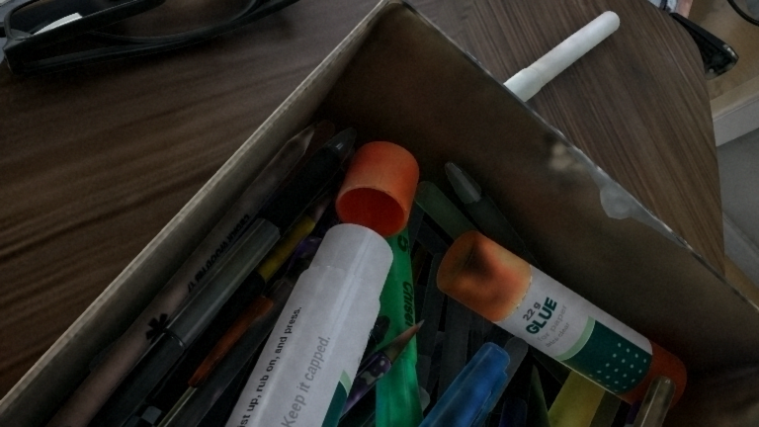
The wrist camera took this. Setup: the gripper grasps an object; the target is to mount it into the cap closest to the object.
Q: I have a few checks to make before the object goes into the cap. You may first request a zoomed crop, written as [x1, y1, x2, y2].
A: [120, 17, 530, 427]
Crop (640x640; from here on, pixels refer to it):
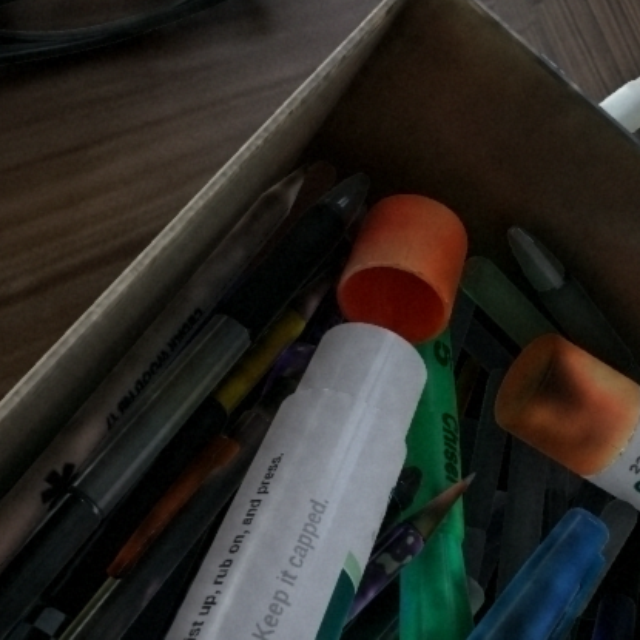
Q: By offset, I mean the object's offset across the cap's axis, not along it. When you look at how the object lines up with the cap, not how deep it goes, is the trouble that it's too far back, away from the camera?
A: No
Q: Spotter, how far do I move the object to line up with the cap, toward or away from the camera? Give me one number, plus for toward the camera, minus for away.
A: -5.4 mm
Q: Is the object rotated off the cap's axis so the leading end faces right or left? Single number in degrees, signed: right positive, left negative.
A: 4
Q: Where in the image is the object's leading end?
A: (372, 363)
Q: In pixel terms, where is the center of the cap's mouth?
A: (392, 305)
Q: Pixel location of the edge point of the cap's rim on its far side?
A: (381, 338)
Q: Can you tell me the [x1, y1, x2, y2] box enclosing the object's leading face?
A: [319, 322, 426, 401]
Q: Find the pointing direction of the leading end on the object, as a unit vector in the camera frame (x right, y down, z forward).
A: [0.29, -0.68, 0.67]
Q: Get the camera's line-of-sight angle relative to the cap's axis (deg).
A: 47°
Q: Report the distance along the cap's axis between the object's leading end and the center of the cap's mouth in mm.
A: 22.1 mm
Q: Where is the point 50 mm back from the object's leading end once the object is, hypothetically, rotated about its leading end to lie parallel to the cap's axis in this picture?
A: (302, 575)
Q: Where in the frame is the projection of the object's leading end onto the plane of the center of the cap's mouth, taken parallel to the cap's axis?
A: (396, 289)
